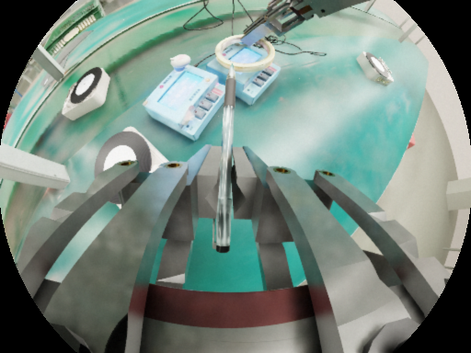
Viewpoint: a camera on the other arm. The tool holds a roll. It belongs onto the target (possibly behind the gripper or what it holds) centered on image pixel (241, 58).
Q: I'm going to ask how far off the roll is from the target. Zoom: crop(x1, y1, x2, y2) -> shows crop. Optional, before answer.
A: crop(170, 0, 300, 130)
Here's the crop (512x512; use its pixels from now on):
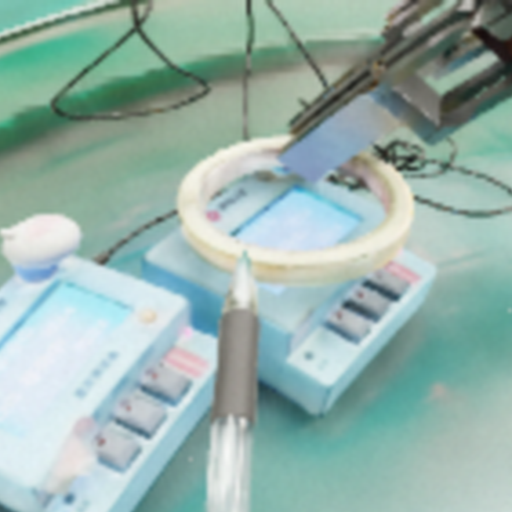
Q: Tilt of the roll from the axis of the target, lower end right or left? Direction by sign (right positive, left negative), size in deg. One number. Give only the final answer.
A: 7
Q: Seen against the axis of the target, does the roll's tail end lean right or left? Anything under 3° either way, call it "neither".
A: left
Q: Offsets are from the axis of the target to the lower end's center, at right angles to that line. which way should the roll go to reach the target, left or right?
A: left
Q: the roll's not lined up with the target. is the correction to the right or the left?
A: to the left
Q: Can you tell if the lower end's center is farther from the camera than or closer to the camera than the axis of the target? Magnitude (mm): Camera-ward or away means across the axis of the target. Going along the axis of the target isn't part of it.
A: Hard to tell from this view: probably between 6.0 mm closer and 6.0 mm farther. I'd look again from closer, or from another side.
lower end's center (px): [295, 213]
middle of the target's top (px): [282, 232]
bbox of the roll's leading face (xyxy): [181, 155, 409, 287]
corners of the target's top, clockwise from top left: [139, 257], [275, 157], [410, 221], [291, 334]
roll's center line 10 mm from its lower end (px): [295, 195]
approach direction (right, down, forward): [-0.08, 0.15, 0.99]
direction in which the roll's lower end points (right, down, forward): [0.04, 0.15, 0.99]
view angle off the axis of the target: 50°
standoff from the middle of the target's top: 14.3 mm
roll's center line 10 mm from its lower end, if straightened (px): [298, 196]
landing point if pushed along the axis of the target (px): [291, 237]
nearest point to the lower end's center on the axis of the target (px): [286, 208]
